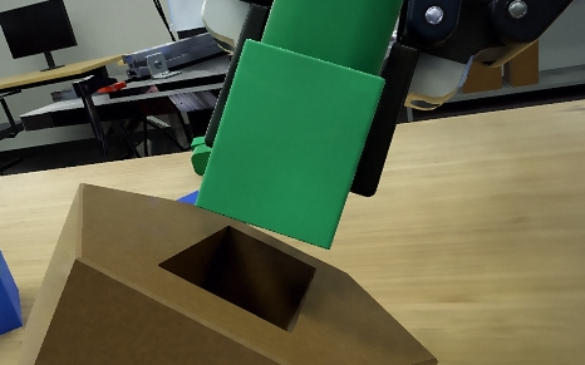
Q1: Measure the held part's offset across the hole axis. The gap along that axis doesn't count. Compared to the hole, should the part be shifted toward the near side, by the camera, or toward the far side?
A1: Toward the near side, 4.5 mm.
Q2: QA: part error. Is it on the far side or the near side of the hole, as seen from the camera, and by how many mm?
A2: Far side, 4.5 mm
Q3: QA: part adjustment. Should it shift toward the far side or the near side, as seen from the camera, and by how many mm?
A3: Near side, 4.5 mm
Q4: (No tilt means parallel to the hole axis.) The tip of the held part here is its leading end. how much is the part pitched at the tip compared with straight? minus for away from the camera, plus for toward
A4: +7°
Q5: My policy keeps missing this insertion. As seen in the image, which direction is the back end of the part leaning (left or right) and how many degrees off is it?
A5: Left, 7 degrees
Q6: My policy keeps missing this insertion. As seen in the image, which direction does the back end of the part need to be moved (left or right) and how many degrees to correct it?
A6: Right, 7 degrees
